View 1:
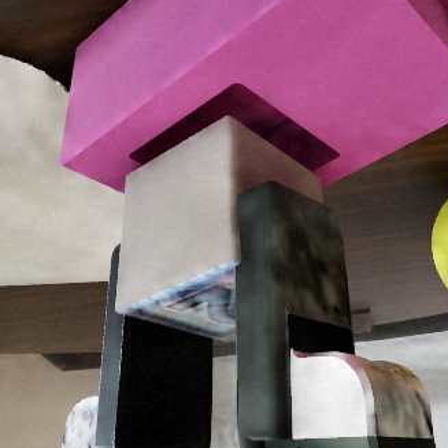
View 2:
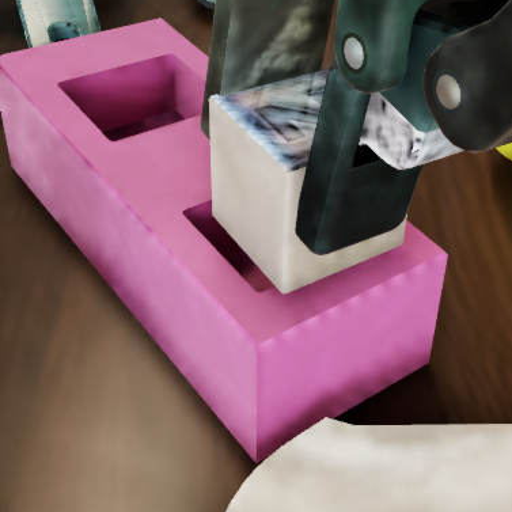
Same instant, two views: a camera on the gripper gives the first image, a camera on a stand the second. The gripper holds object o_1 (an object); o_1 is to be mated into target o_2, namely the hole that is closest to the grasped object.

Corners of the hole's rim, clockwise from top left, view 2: (178, 211), (304, 165), (386, 235), (258, 293)
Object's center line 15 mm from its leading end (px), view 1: (228, 241)
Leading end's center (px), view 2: (307, 231)
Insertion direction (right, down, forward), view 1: [-0.08, -0.82, 0.57]
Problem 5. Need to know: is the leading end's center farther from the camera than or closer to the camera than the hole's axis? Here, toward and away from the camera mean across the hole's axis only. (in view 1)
Farther
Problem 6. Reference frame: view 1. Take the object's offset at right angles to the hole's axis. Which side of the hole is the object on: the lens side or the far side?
the far side
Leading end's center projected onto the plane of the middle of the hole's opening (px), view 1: (225, 172)
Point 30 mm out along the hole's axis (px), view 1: (246, 301)
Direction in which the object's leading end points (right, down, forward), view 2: [-0.14, 0.78, 0.61]
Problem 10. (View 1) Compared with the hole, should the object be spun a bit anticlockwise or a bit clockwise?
anticlockwise
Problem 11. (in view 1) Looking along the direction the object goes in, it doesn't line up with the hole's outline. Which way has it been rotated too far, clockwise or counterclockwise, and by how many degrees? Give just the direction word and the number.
clockwise 2
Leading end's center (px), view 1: (225, 175)
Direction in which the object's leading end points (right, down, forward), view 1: [-0.08, -0.82, 0.56]
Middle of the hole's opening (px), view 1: (236, 155)
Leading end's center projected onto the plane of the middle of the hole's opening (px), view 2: (307, 234)
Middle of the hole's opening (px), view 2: (283, 223)
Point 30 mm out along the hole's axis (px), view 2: (287, 95)
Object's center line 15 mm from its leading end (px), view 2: (312, 170)
